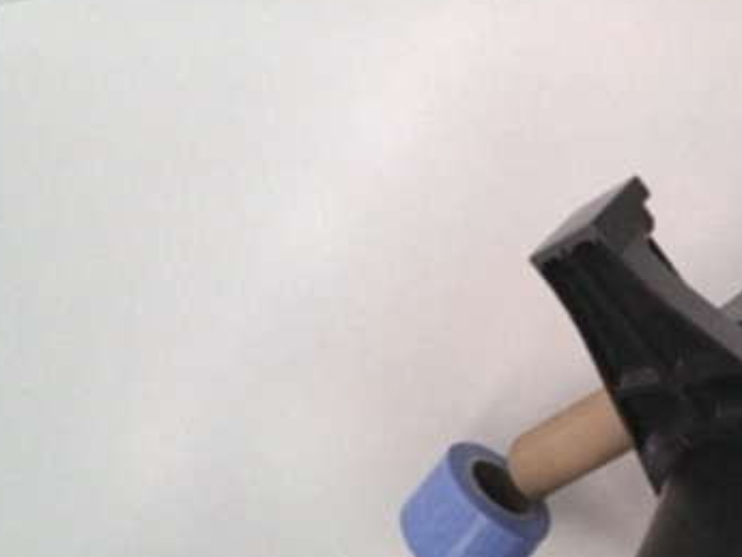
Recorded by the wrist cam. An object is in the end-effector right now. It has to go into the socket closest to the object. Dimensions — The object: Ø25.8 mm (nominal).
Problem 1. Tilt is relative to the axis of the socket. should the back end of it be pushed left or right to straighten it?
left
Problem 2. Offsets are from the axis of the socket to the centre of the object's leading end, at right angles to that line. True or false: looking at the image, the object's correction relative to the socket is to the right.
False
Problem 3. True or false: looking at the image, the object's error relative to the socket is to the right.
True
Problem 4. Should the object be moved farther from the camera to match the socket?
No
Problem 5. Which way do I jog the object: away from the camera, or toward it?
toward
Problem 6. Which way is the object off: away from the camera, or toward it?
away
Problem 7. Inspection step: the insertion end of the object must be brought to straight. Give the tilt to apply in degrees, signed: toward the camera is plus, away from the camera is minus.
20°
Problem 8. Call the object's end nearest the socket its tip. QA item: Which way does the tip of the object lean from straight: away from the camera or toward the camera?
The tip leans 20° away from the camera.
